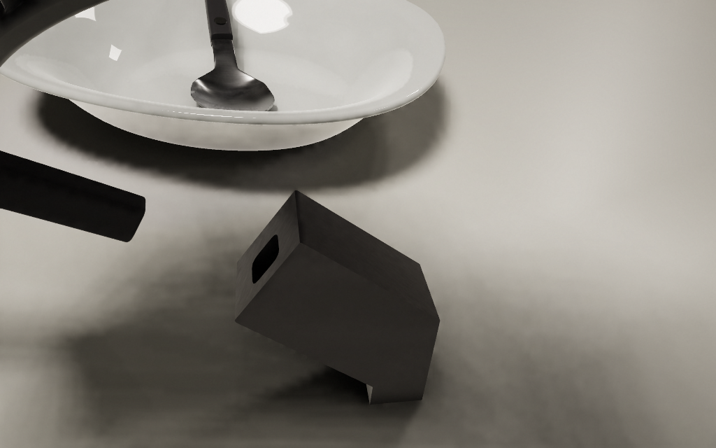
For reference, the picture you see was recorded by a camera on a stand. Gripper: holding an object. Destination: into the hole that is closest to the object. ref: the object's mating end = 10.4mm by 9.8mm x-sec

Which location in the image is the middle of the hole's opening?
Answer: [265, 258]

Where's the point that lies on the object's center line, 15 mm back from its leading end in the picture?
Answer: [70, 200]

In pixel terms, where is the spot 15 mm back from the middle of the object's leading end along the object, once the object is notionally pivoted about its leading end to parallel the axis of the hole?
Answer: [76, 188]

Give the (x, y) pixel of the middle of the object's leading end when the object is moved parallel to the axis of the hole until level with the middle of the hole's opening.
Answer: [255, 280]

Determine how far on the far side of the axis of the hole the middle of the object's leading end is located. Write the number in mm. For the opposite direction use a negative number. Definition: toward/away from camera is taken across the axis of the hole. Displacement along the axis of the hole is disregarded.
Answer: -1.2

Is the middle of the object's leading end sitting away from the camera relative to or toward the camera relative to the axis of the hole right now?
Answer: toward

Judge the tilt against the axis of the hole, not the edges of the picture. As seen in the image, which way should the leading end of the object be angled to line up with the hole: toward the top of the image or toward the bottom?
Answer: bottom

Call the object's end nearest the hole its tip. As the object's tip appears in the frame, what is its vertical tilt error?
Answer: Tip tilted up

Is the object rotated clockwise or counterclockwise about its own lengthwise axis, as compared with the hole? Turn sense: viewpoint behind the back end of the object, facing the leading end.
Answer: counterclockwise

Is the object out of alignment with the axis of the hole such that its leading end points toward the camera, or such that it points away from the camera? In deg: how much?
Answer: 0°

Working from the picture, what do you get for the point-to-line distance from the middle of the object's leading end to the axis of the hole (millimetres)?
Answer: 6.0 mm
